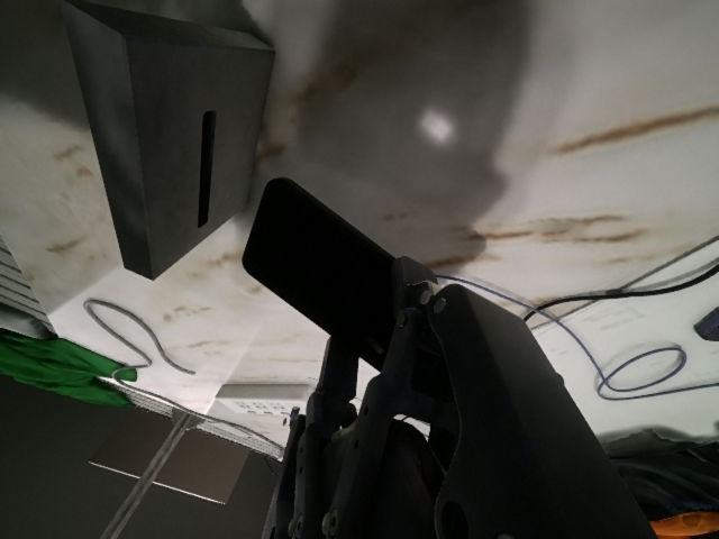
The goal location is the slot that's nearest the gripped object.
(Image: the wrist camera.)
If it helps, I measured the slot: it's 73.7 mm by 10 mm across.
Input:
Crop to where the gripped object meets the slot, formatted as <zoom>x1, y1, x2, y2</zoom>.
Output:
<zoom>90, 0, 520, 430</zoom>
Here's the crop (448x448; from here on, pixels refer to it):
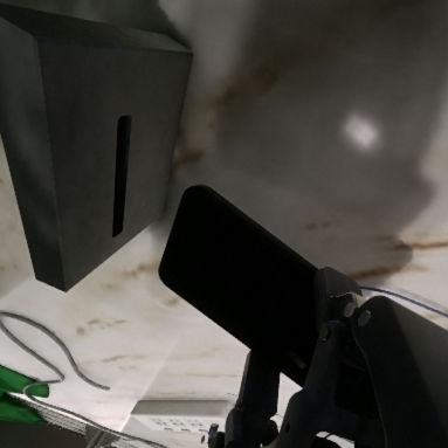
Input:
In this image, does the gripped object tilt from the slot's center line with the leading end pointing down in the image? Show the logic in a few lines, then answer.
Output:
Leading end at [173, 233]
50 mm back along its center line: [243, 286]
If it were straight, that would be at [251, 273]
The difference has a component of 13.8 px down in the image
At about 1.71 px/mm, that's 13.8 / 1.71 = 8.1 mm
Its back end leans asin(8.1 / 50) = 9° that way, so its leading end points up in the image
Final answer: No
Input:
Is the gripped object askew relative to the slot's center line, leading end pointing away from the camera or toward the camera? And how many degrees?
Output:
Away, 9°
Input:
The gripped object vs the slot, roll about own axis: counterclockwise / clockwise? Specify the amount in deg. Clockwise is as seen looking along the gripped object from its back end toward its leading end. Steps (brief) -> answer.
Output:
Across its leading end, its midline runs from [160, 270] to [189, 185]
Matched to the slot, that would run from [162, 269] to [186, 185]
So it's rolled about 4° clockwise
Final answer: Clockwise, 4°
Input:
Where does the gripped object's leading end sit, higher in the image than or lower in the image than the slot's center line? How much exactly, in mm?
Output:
Lower, 10.0 mm
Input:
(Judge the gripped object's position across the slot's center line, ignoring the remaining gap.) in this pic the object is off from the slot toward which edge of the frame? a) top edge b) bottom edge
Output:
b
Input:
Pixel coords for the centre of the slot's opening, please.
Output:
[120, 185]
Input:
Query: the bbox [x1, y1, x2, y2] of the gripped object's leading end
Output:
[155, 183, 194, 273]
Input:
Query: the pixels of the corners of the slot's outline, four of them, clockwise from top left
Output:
[117, 117], [131, 114], [122, 231], [112, 239]
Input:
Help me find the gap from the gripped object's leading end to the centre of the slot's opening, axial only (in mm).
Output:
35.7 mm
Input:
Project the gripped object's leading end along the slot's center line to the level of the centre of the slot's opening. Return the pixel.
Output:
[111, 201]
